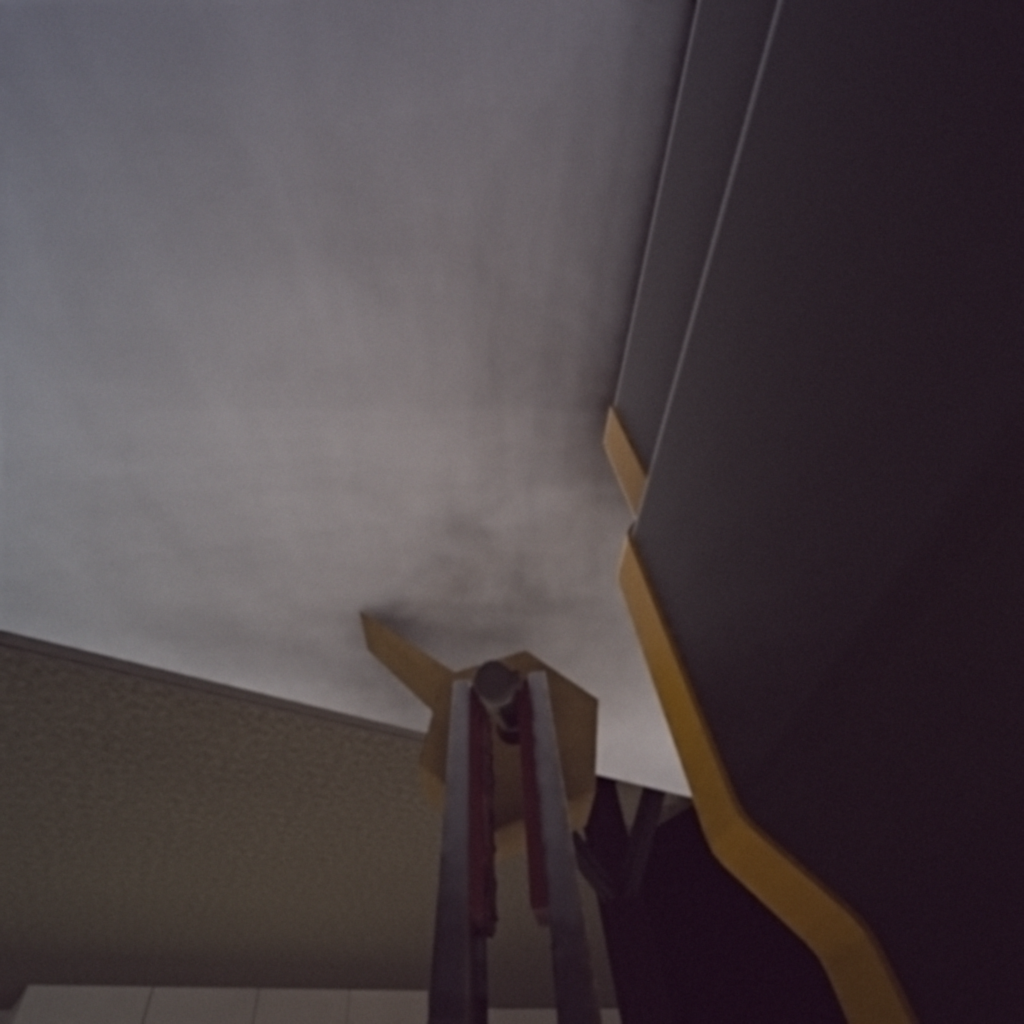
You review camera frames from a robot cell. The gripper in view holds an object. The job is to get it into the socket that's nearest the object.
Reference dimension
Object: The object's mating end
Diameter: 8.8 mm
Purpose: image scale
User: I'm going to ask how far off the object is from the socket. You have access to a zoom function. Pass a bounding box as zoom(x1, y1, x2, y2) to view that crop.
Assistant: zoom(400, 590, 600, 790)
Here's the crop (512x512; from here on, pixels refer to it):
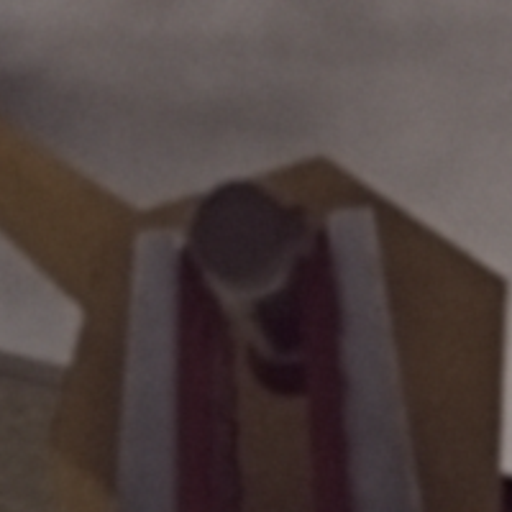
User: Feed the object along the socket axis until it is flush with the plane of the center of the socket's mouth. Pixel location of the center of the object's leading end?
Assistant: (284, 357)
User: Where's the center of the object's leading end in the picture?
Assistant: (286, 318)
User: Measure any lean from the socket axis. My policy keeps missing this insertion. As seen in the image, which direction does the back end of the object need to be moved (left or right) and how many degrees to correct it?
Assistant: Right, 5 degrees
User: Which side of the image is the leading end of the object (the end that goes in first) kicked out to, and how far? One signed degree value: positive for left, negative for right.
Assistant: -5°
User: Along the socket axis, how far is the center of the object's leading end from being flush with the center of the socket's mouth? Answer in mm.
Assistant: 8 mm
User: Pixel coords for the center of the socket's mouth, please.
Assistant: (290, 353)
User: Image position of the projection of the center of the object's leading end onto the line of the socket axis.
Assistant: (292, 314)
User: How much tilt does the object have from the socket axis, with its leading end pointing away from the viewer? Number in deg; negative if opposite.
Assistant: 23
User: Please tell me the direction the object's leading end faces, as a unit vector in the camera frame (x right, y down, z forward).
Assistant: [0.08, 0.46, 0.88]
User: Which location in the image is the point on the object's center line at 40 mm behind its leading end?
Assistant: (246, 245)
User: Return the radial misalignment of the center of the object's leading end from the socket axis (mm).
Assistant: 1 mm
